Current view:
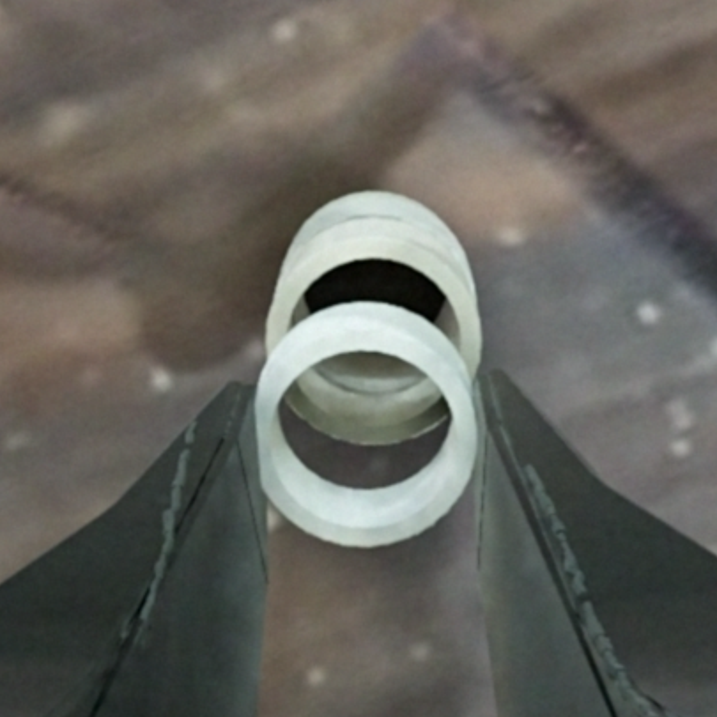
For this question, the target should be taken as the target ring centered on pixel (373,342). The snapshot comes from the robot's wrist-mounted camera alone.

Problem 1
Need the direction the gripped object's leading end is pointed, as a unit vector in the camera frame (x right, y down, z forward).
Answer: [-0.04, -0.26, 0.96]

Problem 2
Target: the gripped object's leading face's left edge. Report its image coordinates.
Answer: (256, 403)

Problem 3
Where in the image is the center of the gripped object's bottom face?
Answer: (365, 407)

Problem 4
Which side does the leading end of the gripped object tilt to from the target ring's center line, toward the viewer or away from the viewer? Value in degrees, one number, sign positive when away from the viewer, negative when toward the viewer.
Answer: 0

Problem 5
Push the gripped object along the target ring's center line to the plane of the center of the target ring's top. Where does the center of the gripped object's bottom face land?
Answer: (365, 401)

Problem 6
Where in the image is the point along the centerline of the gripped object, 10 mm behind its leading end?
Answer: (363, 439)

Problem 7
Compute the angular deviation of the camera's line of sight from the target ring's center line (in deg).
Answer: 15°

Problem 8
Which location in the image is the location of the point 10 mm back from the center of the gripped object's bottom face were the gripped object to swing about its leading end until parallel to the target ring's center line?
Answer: (364, 439)

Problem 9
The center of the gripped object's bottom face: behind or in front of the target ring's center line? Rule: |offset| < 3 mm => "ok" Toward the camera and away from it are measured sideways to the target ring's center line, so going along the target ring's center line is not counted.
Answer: Behind

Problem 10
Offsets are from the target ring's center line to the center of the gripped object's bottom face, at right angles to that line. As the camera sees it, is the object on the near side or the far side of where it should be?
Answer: the far side

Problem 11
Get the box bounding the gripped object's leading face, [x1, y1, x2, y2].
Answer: [257, 303, 473, 508]

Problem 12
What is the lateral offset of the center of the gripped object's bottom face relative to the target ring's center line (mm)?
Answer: 6.0 mm
